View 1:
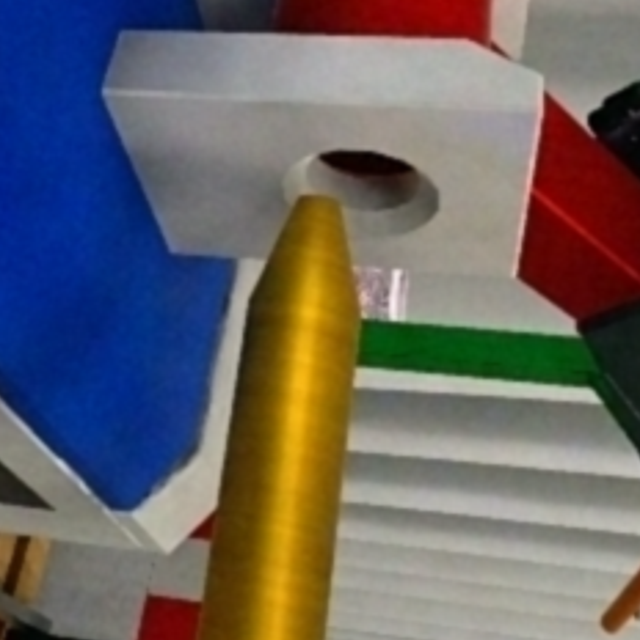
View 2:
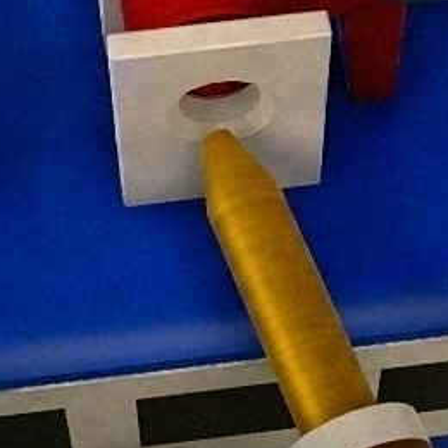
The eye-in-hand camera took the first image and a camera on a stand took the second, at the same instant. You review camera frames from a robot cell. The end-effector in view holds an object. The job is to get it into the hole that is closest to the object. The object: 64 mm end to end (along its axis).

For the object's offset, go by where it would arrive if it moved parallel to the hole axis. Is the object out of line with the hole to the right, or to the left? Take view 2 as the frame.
left

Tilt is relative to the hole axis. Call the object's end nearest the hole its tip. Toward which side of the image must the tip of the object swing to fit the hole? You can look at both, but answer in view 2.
Right

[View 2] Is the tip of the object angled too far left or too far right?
Too far left

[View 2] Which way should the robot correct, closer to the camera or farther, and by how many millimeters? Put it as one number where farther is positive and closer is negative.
-2.9 mm
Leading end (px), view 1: (318, 202)
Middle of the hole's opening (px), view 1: (362, 194)
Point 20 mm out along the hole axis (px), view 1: (320, 457)
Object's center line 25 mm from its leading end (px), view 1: (270, 564)
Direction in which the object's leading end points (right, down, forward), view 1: [0.14, -0.93, 0.33]
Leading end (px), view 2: (216, 138)
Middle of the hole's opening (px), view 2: (221, 110)
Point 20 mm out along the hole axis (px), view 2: (248, 283)
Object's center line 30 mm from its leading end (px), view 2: (324, 387)
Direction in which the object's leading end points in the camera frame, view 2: [-0.34, -0.81, 0.48]
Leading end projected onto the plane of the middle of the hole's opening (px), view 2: (214, 126)
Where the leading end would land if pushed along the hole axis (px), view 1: (321, 185)
